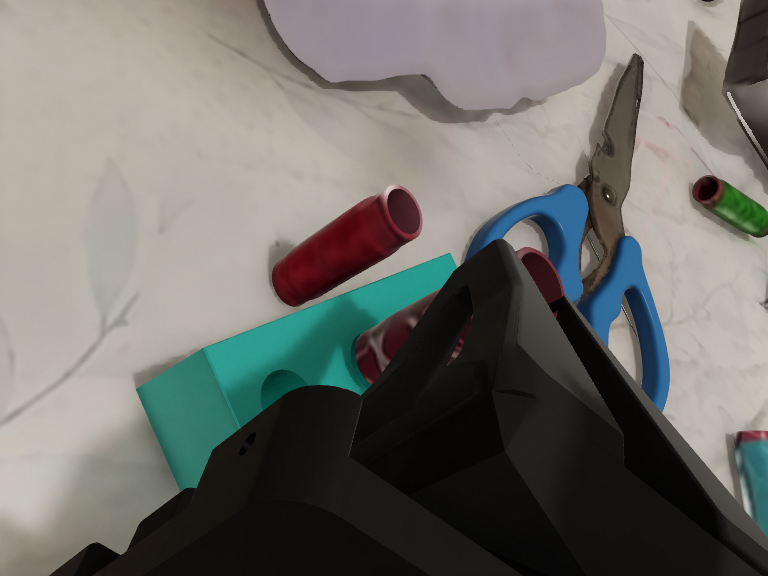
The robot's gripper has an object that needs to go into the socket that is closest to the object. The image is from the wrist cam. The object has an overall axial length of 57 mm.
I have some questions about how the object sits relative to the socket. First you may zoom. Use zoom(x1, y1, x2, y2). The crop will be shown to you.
zoom(320, 300, 450, 430)
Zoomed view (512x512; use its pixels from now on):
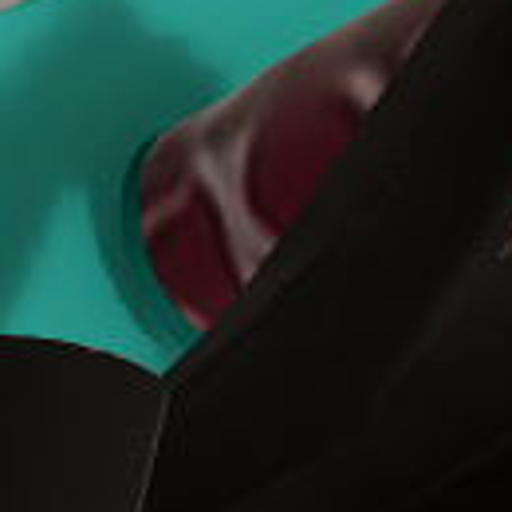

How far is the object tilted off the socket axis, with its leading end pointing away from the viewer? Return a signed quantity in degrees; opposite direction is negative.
0

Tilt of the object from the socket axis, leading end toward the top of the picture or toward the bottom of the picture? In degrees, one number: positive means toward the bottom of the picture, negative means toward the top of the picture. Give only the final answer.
1
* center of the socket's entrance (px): [218, 250]
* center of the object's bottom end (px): [223, 240]
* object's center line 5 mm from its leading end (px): [269, 218]
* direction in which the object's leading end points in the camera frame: [-0.58, 0.34, 0.74]
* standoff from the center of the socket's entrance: 3.9 mm
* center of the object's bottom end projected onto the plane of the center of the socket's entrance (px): [187, 256]
